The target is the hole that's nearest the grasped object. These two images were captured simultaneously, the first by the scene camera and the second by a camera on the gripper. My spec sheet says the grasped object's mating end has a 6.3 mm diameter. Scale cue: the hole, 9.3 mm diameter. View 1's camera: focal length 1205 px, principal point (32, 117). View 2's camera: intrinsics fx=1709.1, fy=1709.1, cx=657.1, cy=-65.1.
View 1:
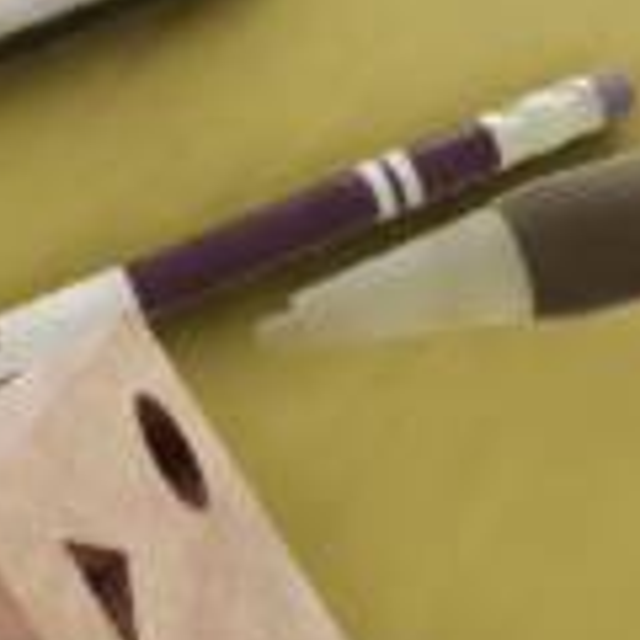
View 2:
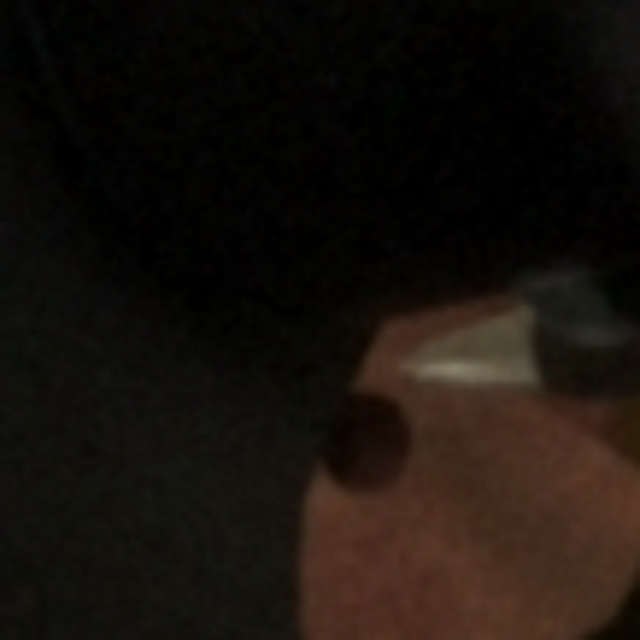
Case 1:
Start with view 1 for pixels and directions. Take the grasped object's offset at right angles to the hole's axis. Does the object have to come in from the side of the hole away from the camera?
Yes

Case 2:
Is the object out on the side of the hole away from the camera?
Yes

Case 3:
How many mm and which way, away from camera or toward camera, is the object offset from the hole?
4 mm away from the camera.

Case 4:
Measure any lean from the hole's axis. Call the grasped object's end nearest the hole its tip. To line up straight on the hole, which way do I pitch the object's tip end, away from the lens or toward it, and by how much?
Away from the lens, 13°

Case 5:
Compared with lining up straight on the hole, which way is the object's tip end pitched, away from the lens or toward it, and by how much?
Toward the lens, 13°

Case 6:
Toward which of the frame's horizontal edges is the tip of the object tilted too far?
Toward the top edge

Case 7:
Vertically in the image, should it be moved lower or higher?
Lower

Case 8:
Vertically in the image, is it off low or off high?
High
